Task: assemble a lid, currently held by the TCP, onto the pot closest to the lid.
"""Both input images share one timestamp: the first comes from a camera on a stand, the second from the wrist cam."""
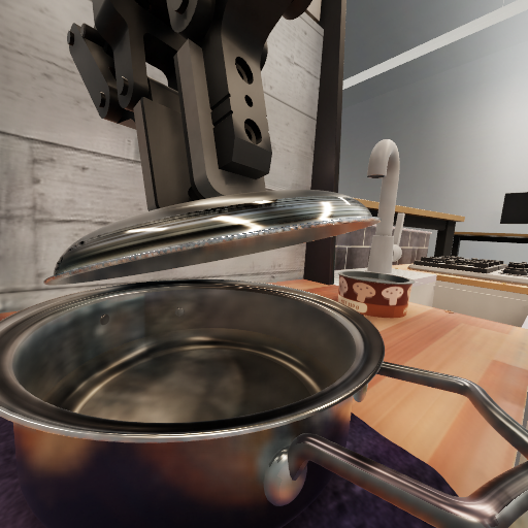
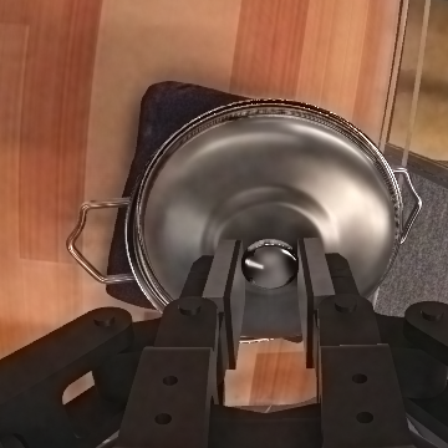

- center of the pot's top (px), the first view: (208,315)
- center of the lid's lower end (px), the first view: (228,255)
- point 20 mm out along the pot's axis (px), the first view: (211,250)
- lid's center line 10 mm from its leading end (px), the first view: (222,224)
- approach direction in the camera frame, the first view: [-0.06, 0.99, 0.12]
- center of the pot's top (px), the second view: (257,231)
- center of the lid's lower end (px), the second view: (269,232)
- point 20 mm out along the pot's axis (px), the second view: (272,253)
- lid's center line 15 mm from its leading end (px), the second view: (269,254)
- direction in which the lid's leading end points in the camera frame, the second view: [-0.01, -0.26, 0.96]
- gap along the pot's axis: 18.4 mm
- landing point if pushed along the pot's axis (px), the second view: (256,214)
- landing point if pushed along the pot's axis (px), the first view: (225,310)
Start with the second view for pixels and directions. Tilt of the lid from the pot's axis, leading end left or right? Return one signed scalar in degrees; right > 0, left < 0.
15
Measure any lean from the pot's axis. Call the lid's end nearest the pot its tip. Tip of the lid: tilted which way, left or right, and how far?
15° to the right
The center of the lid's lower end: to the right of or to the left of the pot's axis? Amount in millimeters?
0.3 mm left
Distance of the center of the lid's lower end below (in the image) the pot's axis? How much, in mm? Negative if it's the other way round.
-7.1
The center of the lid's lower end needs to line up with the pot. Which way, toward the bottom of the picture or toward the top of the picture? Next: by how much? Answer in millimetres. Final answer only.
7.1 mm down
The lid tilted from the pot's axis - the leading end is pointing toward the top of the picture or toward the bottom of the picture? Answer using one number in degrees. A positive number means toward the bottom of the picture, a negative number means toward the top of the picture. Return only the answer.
-5
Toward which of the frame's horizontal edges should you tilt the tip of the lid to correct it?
Toward the bottom edge
